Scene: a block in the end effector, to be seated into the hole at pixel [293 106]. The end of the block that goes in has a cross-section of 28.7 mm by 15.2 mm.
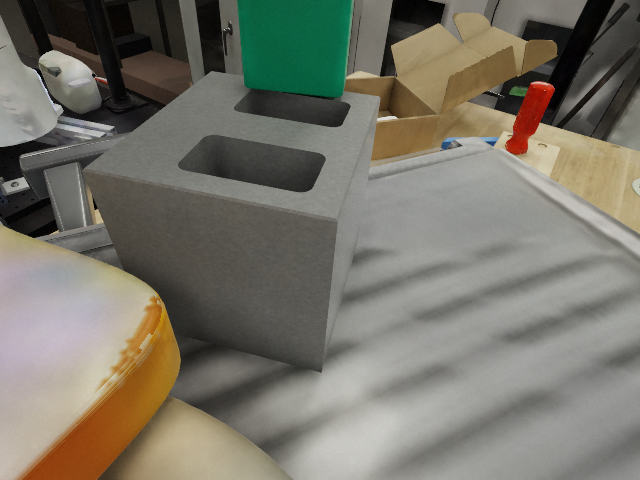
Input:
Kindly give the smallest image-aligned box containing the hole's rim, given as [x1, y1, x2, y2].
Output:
[230, 87, 352, 128]
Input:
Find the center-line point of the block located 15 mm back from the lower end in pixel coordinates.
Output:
(296, 27)
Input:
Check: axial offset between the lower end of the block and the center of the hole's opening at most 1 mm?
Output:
yes
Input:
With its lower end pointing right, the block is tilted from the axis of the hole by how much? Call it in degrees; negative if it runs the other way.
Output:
0
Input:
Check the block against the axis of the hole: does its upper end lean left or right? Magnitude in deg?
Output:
0°
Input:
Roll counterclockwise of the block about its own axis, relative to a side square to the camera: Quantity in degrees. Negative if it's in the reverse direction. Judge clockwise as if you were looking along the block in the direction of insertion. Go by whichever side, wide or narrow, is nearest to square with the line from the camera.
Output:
-10
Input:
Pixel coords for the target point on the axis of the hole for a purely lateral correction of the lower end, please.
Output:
(293, 103)
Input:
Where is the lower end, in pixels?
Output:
(296, 82)
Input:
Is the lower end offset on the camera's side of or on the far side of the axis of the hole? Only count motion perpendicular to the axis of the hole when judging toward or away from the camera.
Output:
far side
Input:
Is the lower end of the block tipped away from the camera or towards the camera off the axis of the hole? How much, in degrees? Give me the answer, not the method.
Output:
away, 2°
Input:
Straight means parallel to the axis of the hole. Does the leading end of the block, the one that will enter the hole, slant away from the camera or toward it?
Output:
away
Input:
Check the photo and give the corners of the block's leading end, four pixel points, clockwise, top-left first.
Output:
(255, 67), (346, 77), (342, 99), (242, 88)
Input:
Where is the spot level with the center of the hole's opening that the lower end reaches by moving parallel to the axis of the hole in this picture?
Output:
(296, 85)
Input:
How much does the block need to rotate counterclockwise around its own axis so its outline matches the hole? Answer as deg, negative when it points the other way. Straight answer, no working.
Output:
-7
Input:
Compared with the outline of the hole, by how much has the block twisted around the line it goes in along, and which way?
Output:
Anticlockwise, 7°.
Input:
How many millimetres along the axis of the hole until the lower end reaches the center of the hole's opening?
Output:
0.9 mm
